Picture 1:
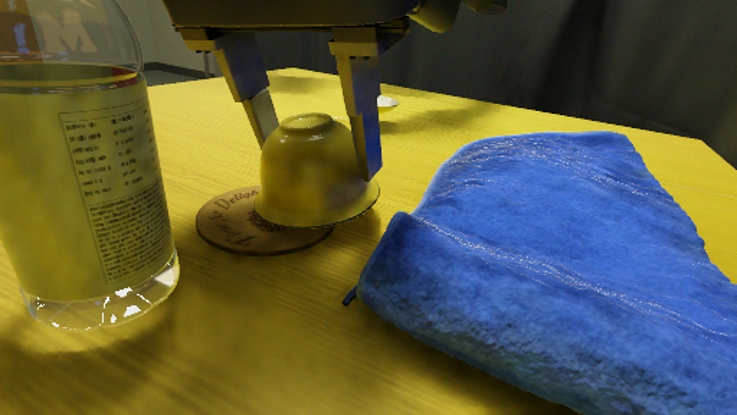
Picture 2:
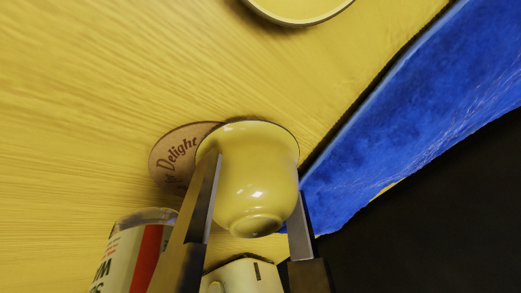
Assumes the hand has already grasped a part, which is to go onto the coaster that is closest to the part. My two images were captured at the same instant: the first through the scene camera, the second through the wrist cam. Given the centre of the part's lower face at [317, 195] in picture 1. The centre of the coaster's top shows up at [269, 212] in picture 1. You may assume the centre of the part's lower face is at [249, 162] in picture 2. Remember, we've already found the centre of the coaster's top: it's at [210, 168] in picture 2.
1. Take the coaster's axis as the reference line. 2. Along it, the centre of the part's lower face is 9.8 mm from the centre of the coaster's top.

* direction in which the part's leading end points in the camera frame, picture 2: [-0.14, -0.66, 0.74]
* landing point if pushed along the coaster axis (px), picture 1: [317, 206]
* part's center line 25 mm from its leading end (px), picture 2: [252, 186]

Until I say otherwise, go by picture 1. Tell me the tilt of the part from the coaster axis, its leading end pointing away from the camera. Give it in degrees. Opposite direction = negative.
2
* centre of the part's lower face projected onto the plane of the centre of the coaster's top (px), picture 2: [246, 155]
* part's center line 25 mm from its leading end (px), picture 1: [312, 163]

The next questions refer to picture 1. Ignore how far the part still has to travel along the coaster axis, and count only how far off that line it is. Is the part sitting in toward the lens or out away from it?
out
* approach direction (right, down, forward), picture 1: [-0.09, 0.88, 0.46]

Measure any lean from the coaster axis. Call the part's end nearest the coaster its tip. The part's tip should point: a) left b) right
a
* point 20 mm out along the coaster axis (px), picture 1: [268, 186]
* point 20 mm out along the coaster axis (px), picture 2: [212, 186]

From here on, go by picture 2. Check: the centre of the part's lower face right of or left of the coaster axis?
right

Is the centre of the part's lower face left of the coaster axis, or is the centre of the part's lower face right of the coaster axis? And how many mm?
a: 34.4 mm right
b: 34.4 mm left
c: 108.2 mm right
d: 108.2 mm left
a
